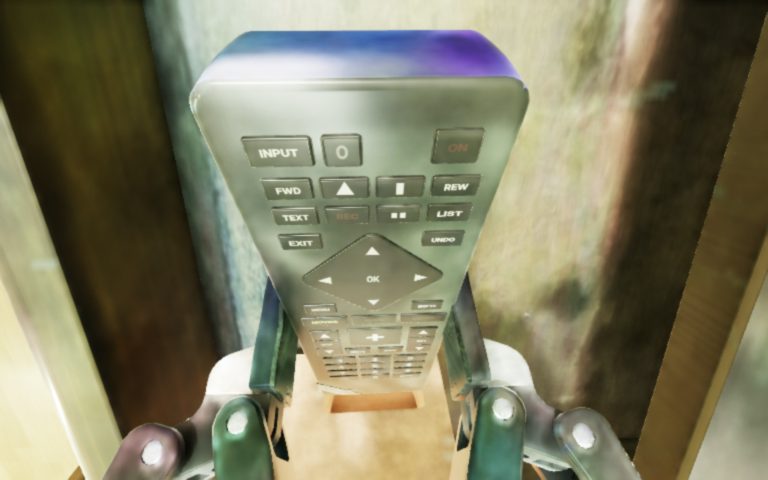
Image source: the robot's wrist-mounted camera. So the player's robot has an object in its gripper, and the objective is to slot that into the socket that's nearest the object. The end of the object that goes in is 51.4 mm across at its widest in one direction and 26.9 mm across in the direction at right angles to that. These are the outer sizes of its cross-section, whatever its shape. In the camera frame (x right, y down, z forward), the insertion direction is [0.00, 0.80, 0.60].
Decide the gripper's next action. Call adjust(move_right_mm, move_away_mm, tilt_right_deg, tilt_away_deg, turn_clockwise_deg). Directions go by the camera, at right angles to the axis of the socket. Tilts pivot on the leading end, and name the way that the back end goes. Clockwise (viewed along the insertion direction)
adjust(-0.1, 0.2, 0, 16, -1)

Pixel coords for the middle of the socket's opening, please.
(373, 385)

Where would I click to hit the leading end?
(373, 367)

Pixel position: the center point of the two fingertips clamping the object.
(369, 273)

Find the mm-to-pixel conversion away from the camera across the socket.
1.7

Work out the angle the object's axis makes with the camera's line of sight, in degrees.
18 deg

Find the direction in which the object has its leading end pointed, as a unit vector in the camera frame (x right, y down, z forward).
[-0.01, 0.61, 0.79]

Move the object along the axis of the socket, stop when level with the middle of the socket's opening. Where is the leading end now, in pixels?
(373, 385)
